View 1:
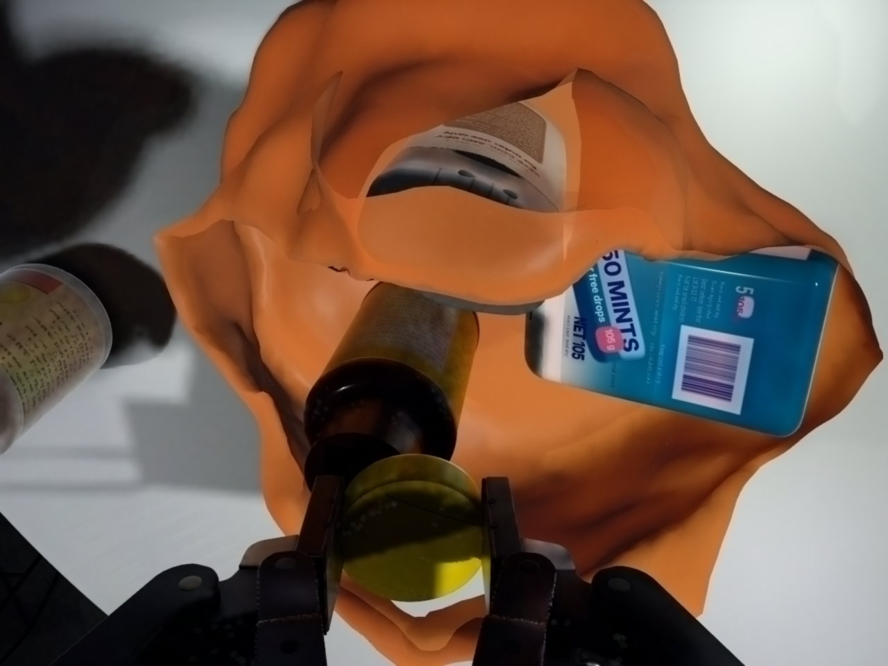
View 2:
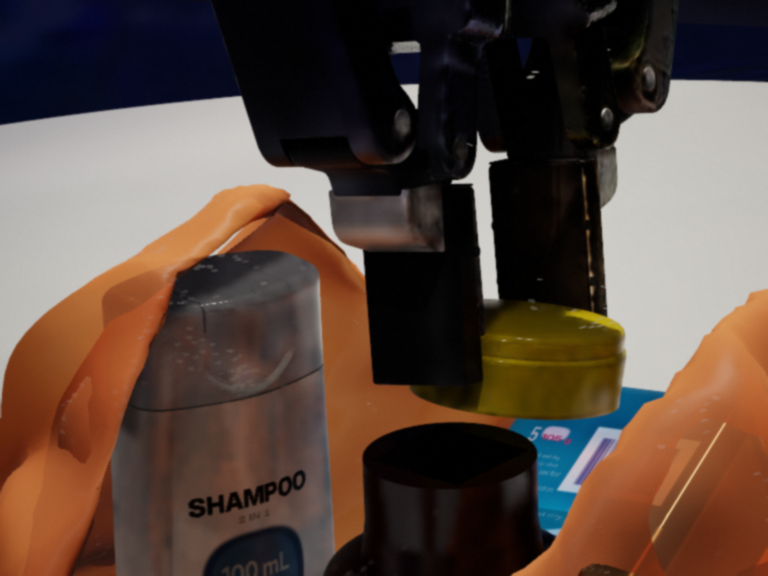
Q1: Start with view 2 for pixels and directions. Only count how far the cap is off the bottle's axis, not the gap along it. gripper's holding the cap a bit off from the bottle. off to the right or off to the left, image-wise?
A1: to the right
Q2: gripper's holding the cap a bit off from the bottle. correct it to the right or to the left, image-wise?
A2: to the left
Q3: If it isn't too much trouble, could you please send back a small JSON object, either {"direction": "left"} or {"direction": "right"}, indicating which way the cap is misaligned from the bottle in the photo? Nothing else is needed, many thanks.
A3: {"direction": "right"}
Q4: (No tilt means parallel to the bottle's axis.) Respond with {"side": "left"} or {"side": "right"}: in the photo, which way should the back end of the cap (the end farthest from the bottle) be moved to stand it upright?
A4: {"side": "left"}
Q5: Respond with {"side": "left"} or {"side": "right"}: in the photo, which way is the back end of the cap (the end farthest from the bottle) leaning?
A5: {"side": "right"}
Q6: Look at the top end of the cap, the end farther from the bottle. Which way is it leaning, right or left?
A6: Right
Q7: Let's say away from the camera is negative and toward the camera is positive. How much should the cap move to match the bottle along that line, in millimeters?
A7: +12 mm
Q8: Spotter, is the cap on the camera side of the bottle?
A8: No
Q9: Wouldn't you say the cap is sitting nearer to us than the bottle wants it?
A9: No
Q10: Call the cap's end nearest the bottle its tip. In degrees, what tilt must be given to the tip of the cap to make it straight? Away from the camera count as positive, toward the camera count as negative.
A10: +9°
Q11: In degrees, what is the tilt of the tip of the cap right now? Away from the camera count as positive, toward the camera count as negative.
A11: -9°
